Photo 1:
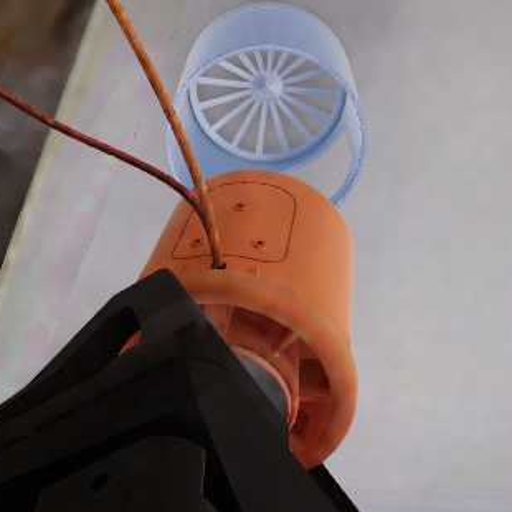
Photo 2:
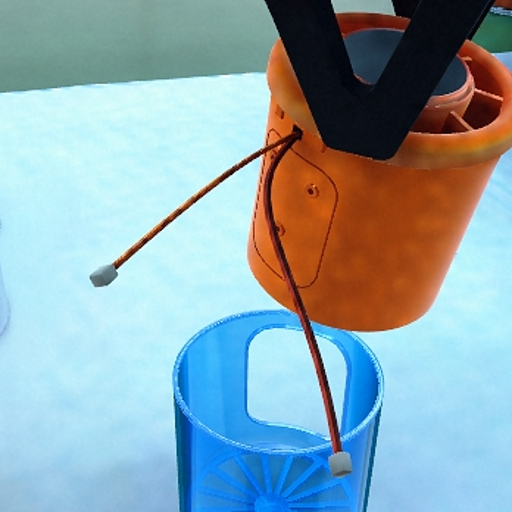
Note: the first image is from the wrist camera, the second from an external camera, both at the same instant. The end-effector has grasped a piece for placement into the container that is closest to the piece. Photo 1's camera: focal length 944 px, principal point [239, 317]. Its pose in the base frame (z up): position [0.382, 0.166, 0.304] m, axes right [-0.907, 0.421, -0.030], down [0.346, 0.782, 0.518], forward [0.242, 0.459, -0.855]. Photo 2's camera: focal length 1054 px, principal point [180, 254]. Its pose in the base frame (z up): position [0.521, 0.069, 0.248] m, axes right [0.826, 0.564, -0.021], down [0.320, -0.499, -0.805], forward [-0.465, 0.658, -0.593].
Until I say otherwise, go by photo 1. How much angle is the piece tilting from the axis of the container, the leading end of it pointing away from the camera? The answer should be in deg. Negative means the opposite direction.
-6
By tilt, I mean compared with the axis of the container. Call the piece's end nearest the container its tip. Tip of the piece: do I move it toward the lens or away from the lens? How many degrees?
Away from the lens, 6°
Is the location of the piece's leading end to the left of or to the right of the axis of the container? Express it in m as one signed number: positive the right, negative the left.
-0.0013
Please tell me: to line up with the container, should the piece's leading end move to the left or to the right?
right
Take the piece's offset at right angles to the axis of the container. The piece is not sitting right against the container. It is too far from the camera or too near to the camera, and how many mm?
Too far from the camera, by 17.7 mm.
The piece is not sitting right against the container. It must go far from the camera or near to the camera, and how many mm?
Near to the camera, by 17.7 mm.
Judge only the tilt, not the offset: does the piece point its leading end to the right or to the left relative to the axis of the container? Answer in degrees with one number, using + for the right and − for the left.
7
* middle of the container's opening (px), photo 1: [266, 145]
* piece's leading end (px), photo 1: [258, 253]
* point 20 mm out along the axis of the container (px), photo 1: [265, 173]
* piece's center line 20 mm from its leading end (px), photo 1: [246, 297]
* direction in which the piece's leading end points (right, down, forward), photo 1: [0.16, -0.59, 0.79]
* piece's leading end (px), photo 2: [342, 265]
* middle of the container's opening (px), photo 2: [277, 375]
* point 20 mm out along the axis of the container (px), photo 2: [280, 317]
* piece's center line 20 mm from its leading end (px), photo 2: [360, 202]
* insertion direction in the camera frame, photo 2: [0.02, 0.81, 0.59]
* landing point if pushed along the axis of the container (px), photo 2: [334, 355]
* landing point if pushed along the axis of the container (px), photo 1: [260, 204]
